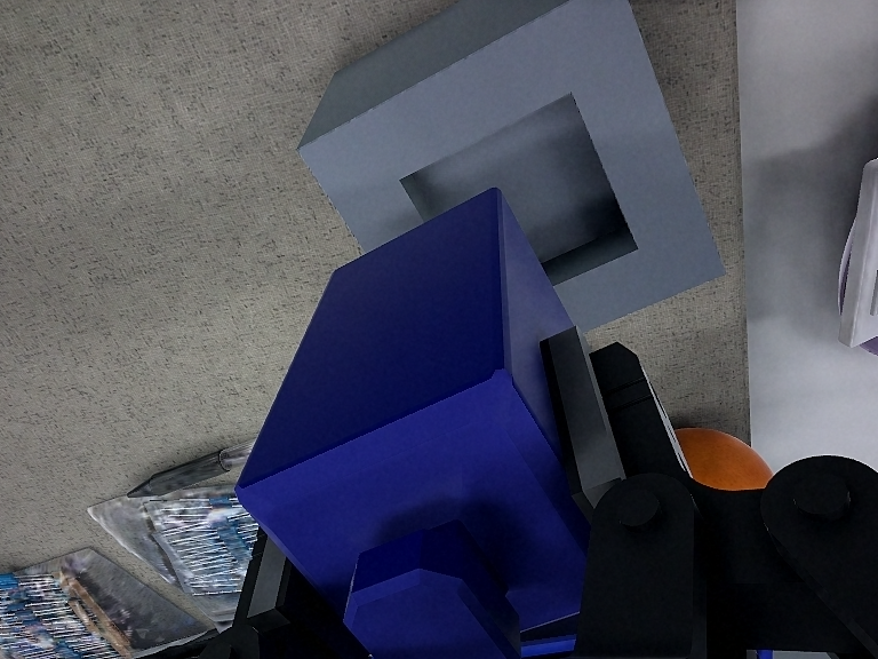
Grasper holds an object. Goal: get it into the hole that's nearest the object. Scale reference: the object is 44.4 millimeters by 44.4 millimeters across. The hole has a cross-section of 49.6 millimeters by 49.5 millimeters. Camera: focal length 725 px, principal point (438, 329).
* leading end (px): (457, 305)
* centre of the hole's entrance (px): (522, 215)
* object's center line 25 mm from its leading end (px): (453, 359)
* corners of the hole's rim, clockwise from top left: (398, 179), (571, 90), (639, 249), (480, 318)
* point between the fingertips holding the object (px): (453, 442)
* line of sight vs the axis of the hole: 25.4 degrees

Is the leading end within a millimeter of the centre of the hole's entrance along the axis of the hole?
no
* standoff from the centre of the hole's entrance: 34.2 mm
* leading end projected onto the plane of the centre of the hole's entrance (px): (456, 240)

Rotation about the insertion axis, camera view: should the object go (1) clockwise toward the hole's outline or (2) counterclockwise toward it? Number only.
1

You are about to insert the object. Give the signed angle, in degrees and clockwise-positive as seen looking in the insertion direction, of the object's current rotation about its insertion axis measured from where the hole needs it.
-1.8°

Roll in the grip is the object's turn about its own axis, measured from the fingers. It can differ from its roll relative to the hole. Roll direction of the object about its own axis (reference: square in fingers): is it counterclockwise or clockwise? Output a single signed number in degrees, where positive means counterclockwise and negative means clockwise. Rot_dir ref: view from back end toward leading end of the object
0.4

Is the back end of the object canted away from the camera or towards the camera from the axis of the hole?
towards

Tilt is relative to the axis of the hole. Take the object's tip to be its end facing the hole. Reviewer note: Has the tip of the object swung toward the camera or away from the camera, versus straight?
The tip has swung 5.6° away from the camera.

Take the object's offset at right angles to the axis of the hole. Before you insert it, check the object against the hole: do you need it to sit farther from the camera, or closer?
Closer

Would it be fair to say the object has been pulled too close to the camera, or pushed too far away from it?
pushed

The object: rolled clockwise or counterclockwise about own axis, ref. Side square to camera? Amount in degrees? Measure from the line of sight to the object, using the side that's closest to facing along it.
counterclockwise, 32.8 degrees

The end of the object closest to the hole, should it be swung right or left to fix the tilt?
It should be swung left.
